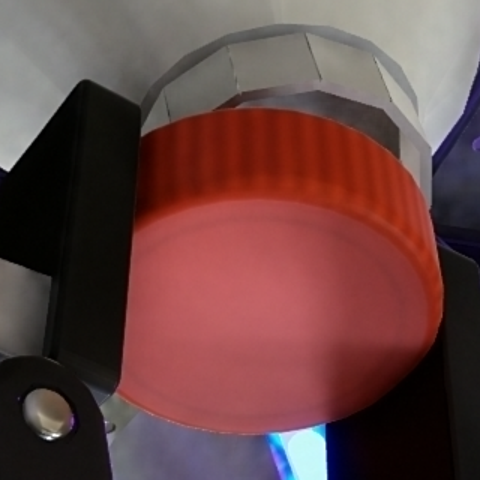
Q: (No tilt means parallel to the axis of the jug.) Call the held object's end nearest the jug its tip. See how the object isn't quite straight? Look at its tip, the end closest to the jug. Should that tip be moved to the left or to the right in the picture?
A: Left
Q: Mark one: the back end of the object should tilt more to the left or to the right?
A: right
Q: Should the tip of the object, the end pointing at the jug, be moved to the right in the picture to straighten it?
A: No
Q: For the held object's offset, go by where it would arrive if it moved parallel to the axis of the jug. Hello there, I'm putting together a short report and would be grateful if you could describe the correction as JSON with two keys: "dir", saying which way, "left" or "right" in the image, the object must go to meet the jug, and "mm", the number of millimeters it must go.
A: {"dir": "right", "mm": 5.2}
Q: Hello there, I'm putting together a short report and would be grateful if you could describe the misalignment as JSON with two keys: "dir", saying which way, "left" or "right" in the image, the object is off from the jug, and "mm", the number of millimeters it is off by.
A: {"dir": "left", "mm": 5.2}
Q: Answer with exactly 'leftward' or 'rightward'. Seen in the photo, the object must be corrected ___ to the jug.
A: rightward
